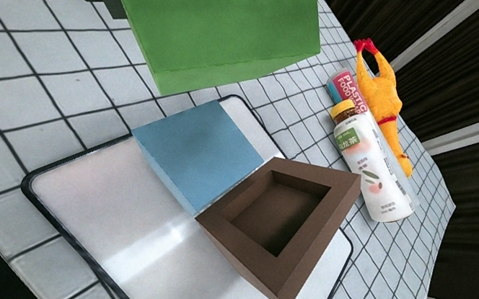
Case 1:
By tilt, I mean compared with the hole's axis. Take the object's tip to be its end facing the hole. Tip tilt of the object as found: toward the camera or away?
As found, the tip is tilted 6.7° toward the camera.
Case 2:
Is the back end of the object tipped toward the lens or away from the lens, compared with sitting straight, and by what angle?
Away from the lens, 6.7°
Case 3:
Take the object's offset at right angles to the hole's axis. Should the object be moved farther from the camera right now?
Yes
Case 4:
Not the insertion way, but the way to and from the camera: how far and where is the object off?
4 mm too close to the camera
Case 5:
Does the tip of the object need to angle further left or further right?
Further right
